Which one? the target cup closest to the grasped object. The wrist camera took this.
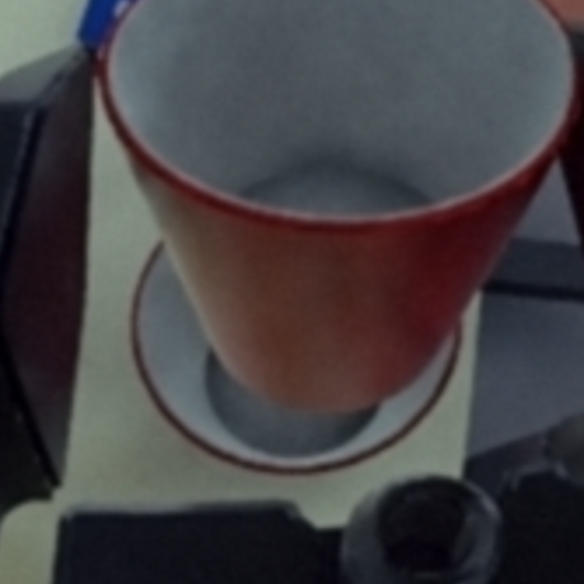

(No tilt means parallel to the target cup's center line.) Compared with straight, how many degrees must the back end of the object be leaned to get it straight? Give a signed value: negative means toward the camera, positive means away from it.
-16°

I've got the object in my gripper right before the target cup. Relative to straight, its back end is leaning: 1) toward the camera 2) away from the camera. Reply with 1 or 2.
2

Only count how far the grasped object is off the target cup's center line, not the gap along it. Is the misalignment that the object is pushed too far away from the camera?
No

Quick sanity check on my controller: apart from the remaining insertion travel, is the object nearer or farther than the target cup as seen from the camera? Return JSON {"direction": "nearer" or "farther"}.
{"direction": "nearer"}

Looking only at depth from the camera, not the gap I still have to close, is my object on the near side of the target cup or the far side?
It's on the near side.

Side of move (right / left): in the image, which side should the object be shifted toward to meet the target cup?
Left

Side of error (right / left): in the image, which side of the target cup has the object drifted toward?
Right
